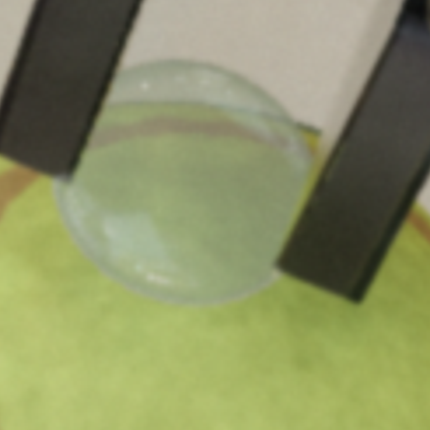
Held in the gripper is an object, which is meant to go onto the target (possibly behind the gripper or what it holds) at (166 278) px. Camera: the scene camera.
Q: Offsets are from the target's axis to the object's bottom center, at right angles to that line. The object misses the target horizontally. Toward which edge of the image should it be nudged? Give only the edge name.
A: left
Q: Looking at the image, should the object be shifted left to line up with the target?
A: Yes
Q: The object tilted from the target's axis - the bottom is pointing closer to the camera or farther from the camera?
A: farther
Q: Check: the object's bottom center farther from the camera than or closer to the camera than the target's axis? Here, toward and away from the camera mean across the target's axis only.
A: farther
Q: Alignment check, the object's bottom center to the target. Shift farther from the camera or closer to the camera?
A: closer
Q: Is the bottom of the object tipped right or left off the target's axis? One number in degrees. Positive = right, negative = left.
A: -12
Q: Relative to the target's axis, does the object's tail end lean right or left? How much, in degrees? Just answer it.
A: right, 12°
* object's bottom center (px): [177, 200]
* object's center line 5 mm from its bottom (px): [191, 168]
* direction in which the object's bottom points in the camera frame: [-0.22, 0.46, 0.86]
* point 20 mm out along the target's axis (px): [169, 133]
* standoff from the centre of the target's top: 8.0 mm
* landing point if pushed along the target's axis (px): [176, 256]
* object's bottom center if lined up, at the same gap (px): [167, 222]
